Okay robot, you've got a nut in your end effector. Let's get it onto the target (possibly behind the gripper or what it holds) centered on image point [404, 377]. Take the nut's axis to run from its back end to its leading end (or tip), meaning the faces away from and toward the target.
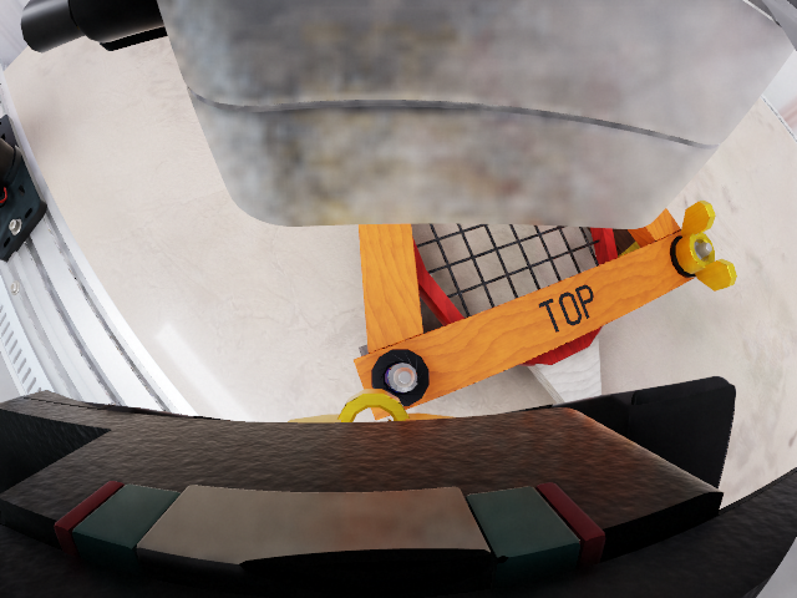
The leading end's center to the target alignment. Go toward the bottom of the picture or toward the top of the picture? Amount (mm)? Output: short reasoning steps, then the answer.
Leading end at [373, 421], target at [404, 377]
Gap along the axis ≈ 21.1 mm
Pushed straight on, it lands at [374, 415]
Its miss has a component of 38.3 px toward the bottom of the picture
Scale that way ≈ 2.58 px/mm
Offset = 38.3 / 2.58 = 14.8 mm
=> Up, 14.8 mm

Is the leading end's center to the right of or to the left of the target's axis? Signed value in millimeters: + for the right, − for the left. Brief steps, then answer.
Leading end at [373, 421], target at [404, 377]
Gap along the axis ≈ 21.1 mm
Pushed straight on, it lands at [374, 415]
Its miss has a component of 30.7 px to the left
Scale that way ≈ 2.6 px/mm
Offset = 30.7 / 2.6 = 11.8 mm
=> -11.8
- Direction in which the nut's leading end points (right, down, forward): [-0.07, 0.13, 0.99]
